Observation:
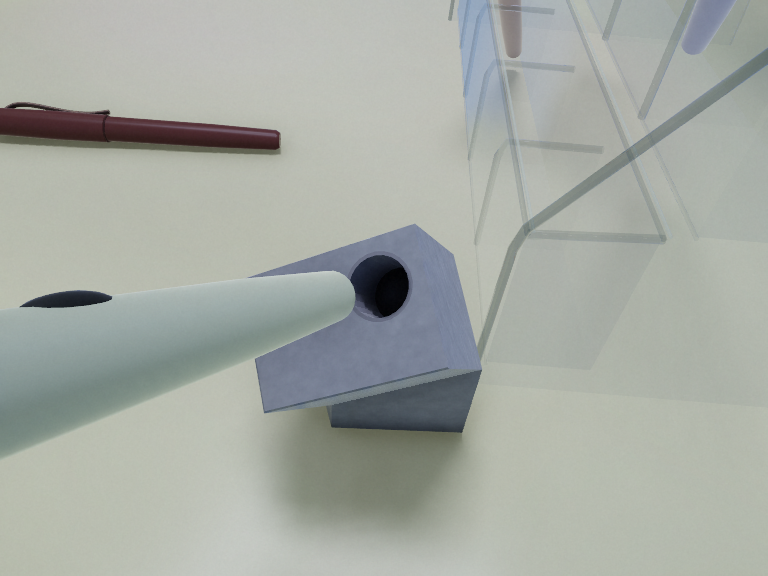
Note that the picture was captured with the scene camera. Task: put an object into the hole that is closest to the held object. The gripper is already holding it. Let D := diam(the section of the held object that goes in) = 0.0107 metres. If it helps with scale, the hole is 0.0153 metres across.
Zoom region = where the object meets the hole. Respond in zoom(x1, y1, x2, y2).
zoom(200, 160, 490, 450)
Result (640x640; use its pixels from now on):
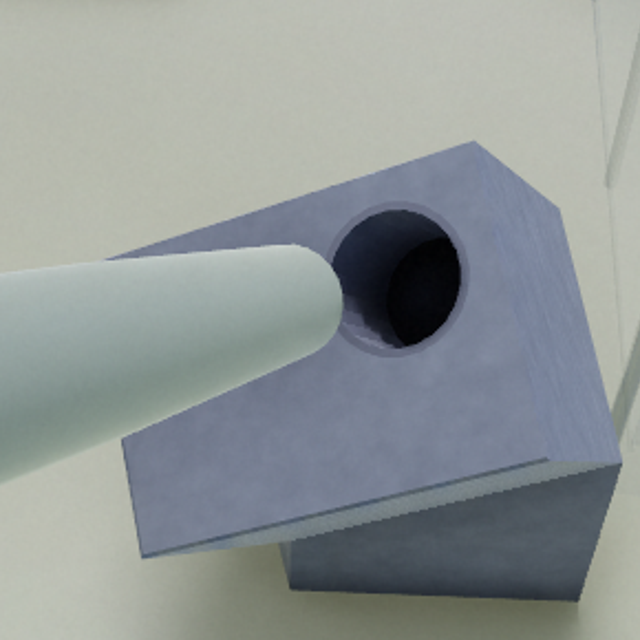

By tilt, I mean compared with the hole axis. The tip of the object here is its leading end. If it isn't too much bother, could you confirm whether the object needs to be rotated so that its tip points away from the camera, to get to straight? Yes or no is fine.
No

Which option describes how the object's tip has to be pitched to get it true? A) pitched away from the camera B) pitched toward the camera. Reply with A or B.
B

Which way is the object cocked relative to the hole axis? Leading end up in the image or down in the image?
up

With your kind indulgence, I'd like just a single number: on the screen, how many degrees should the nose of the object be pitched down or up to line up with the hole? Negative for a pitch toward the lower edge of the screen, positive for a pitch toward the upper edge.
-11°

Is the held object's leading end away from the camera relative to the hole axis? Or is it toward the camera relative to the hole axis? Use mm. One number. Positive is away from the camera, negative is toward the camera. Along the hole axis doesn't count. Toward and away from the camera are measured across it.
-3

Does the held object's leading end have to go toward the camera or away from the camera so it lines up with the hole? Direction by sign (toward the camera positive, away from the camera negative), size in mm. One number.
-3
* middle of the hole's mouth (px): (393, 278)
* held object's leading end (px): (298, 298)
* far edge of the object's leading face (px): (252, 283)
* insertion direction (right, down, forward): [0.34, 0.13, 0.93]
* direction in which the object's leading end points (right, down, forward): [0.31, -0.09, 0.95]

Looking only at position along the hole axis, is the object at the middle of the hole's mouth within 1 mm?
no
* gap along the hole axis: 28 mm
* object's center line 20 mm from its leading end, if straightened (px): (188, 266)
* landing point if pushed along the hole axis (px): (403, 329)
